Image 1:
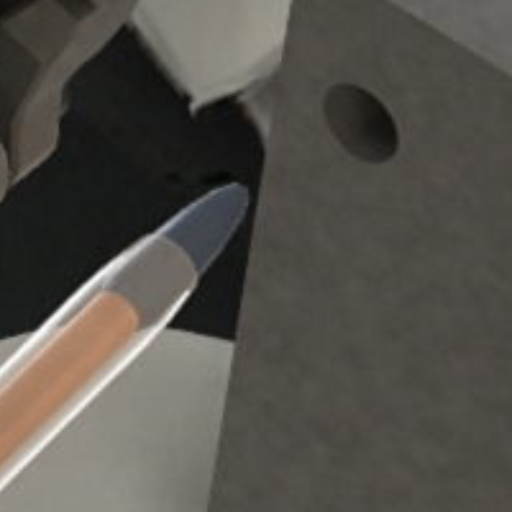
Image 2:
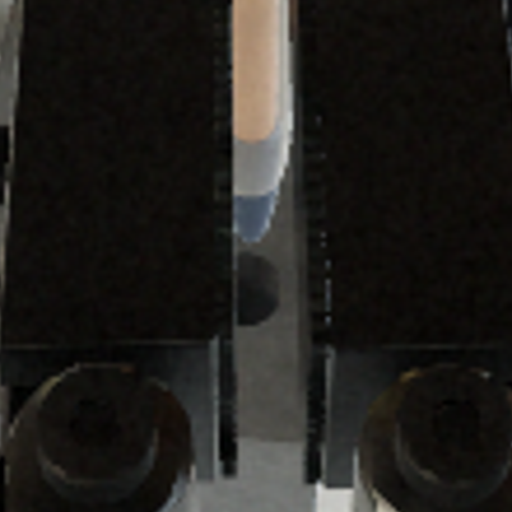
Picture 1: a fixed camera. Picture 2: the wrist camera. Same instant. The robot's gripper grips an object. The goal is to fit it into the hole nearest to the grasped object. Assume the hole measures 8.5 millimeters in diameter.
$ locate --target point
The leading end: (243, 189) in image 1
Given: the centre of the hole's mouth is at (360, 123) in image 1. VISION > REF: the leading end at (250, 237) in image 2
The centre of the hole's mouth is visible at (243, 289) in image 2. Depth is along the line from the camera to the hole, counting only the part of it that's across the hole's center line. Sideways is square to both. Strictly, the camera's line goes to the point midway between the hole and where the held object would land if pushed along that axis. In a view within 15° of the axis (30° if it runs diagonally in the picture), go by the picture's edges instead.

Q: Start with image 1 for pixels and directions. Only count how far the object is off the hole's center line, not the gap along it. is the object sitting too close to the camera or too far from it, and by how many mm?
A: too close to the camera, 2.7 mm
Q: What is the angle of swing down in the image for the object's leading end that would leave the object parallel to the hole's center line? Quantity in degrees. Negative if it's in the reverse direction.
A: 3
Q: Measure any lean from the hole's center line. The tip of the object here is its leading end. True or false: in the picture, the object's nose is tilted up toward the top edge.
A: True
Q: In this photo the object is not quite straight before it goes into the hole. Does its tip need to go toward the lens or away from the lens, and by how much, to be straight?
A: Away from the lens, 4°
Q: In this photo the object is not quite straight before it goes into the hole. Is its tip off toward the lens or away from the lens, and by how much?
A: Toward the lens, 4°
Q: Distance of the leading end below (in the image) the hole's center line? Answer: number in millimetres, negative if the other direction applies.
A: -2.4
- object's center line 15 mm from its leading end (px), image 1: (142, 288)
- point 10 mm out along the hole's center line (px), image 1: (295, 180)
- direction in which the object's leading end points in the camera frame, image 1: [0.62, -0.57, 0.54]
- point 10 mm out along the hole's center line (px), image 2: (244, 241)
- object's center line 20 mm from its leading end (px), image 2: (251, 112)
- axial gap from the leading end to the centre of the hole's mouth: 17.2 mm
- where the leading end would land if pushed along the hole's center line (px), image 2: (249, 320)
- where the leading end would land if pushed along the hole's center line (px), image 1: (357, 91)
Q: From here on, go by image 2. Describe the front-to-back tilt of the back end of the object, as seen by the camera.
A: Leaning away from the camera
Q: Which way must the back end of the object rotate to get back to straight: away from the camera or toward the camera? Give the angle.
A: Toward the camera, 5°
